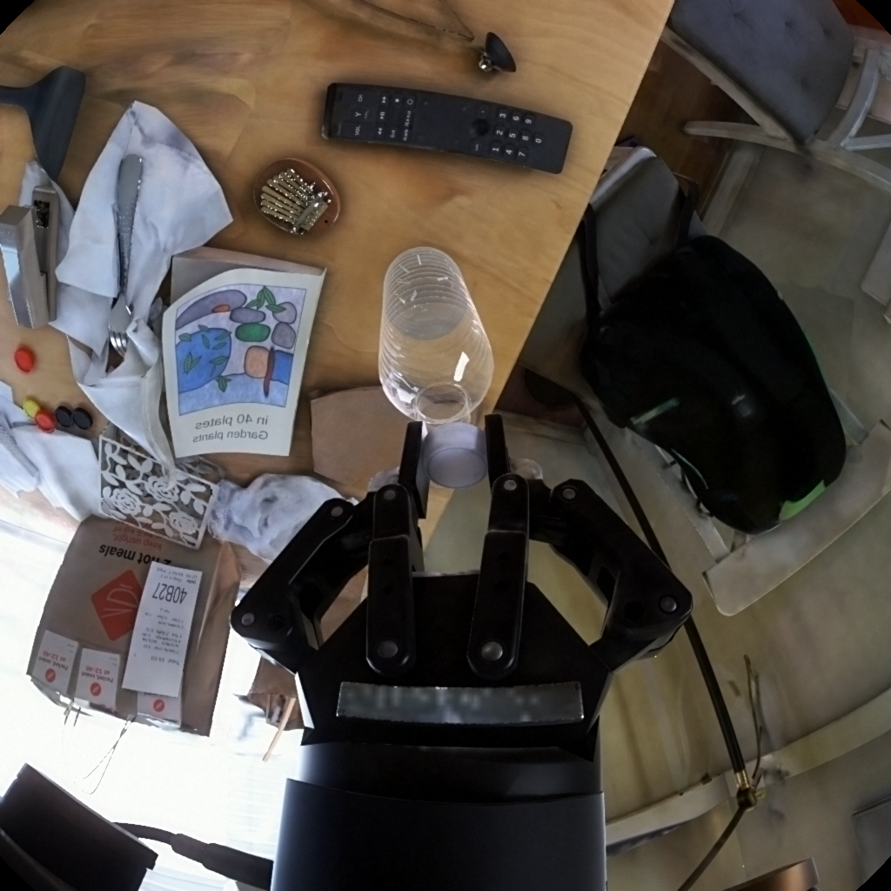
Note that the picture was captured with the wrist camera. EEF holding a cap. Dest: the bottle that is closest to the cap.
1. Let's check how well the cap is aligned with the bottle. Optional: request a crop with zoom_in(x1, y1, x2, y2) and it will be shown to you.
zoom_in(370, 320, 540, 490)
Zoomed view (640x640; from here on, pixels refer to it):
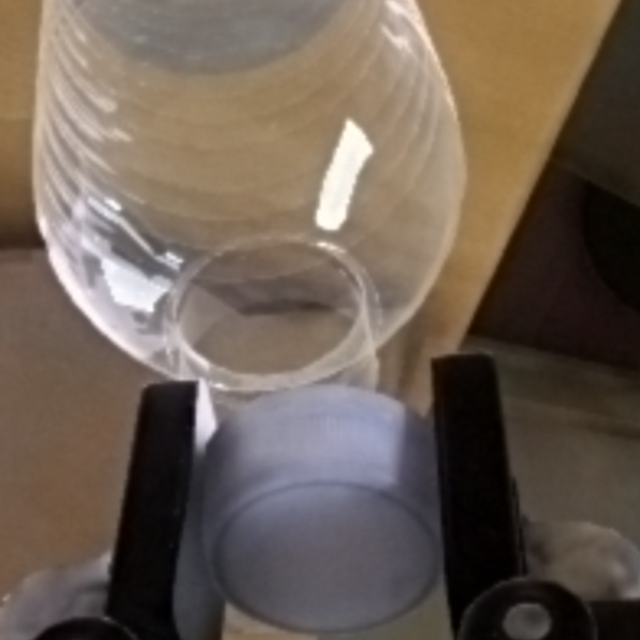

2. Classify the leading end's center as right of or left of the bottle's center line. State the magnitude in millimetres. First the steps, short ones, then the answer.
Leading end at (326, 480), bottle at (273, 331)
Gap along the axis ≈ 29.3 mm
Pushed straight on, it lands at (298, 322)
Its miss has a component of 26.1 px right
Scale that way ≈ 8.02 px/mm
Offset = 26.1 / 8.02 = 3.3 mm
Final answer: right, 3.3 mm

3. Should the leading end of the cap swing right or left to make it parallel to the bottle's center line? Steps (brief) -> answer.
Leading end at (326, 480)
10 mm back along its center line: (325, 547)
If it were straight, that would be at (337, 543)
The difference has a component of 12.5 px left
At about 9.46 px/mm, that's 12.5 / 9.46 = 1.3 mm
Its back end leans asin(1.3 / 10) = 7° that way, so its leading end points right
Final answer: left

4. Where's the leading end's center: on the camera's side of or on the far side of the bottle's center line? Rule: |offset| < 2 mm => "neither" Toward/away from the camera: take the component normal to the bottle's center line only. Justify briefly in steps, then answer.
Leading end at (326, 480), bottle at (273, 331)
Gap along the axis ≈ 29.3 mm
Pushed straight on, it lands at (298, 322)
Its miss has a component of 4.4 px towards the camera
Scale that way ≈ 6.45 px/mm
Offset = 4.4 / 6.45 = 0.7 mm
Final answer: neither
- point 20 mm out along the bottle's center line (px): (289, 434)
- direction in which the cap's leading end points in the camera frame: [0.03, -0.70, 0.71]
